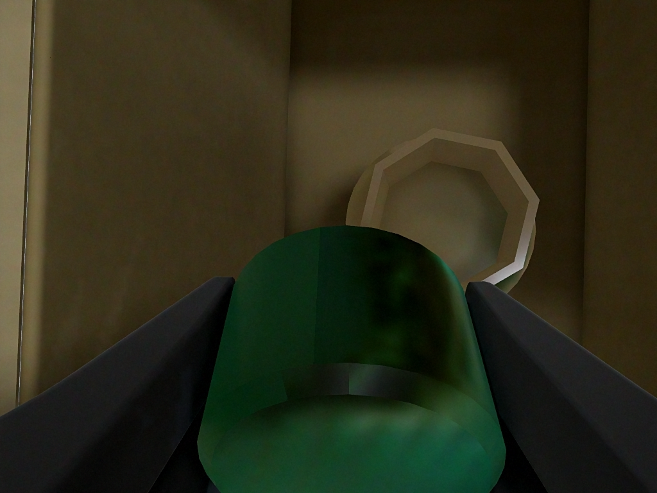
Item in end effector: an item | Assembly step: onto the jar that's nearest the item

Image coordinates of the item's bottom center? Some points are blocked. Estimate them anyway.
[348, 320]
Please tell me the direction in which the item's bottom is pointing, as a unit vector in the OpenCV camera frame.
[0.04, -0.60, 0.80]
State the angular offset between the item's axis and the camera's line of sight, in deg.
45°
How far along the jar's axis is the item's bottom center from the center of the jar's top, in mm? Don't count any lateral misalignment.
Unclear when looking along the axis: probably 1 to 12 mm. A side view would settle it.
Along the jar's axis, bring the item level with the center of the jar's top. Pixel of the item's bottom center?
[356, 312]
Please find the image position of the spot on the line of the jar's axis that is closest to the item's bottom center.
[452, 208]
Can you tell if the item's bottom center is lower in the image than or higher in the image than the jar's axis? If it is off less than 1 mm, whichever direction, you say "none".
Lower
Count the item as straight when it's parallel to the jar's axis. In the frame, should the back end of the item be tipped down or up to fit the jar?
up
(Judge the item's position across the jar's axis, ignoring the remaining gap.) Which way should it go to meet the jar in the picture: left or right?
Right
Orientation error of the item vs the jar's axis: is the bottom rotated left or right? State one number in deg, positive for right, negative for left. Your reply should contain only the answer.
-5
